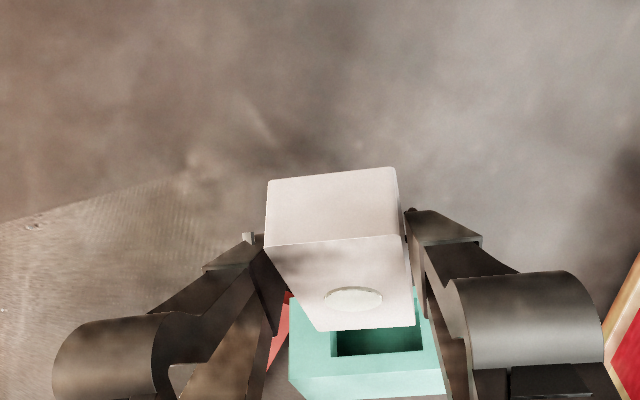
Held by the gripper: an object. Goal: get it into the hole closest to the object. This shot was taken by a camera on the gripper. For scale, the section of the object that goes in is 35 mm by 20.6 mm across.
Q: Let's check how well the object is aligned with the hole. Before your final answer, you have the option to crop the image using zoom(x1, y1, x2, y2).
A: zoom(250, 130, 520, 400)
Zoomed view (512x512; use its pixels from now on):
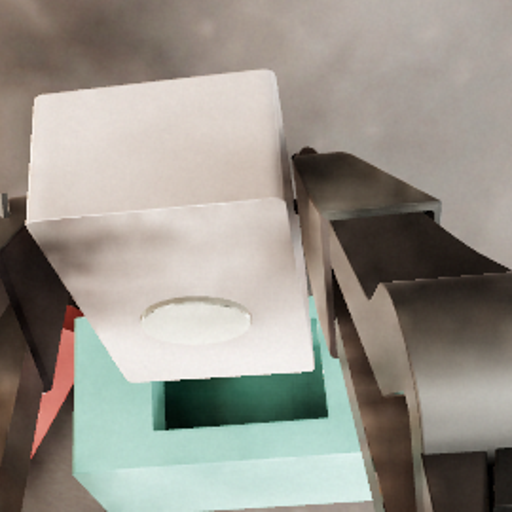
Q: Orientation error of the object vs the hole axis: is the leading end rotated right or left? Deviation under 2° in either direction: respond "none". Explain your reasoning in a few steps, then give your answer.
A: Leading end at [218, 324]
50 mm back along its center line: [173, 204]
If it were straight, that would be at [176, 201]
The difference has a component of 4.2 px left
At about 6.62 px/mm, that's 4.2 / 6.62 = 0.6 mm
Its rear end leans asin(0.6 / 50) = 1° that way, so its leading end points right
Answer: none
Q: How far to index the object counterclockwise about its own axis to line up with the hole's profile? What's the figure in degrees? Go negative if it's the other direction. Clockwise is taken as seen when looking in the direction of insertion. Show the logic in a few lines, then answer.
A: Across its leading end, its midline runs from [128, 331] to [310, 318]
Matched to the hole, that would run from [128, 333] to [309, 316]
So it's rolled about 1° clockwise
Answer: 1
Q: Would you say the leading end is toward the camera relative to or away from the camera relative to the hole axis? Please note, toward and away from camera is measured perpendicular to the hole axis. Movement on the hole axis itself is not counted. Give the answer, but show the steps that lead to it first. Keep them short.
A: Leading end at [218, 324], hole at [235, 373]
Gap along the axis ≈ 22.1 mm
Pushed straight in, it lands at [231, 364]
Its miss has a component of 10.3 px away from the camera
Scale that way ≈ 4.63 px/mm
Offset = 10.3 / 4.63 = 2.2 mm
Answer: Away
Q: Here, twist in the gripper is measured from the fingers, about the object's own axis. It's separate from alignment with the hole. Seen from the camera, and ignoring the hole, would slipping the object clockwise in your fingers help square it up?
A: No
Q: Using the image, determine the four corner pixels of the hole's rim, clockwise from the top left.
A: [150, 332], [316, 317], [328, 418], [152, 431]
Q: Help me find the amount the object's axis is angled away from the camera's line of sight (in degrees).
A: 22
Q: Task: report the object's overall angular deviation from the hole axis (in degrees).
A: 1
